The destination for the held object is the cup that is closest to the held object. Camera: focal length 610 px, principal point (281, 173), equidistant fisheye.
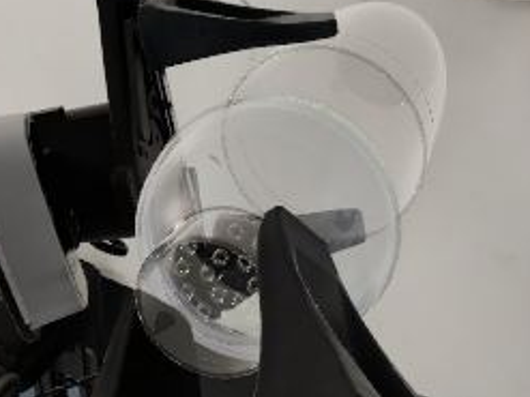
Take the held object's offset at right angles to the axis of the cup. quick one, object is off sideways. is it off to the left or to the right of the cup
to the left

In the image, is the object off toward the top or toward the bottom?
Bottom

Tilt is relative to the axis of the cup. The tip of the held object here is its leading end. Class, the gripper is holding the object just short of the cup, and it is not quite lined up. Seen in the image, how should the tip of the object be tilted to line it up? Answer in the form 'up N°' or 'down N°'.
up 10°

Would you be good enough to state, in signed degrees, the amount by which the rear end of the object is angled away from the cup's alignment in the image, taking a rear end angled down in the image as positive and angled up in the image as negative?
-10°

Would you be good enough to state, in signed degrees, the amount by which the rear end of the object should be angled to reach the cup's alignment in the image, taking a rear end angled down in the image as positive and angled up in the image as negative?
+10°

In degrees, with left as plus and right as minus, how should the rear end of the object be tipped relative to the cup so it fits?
+5°
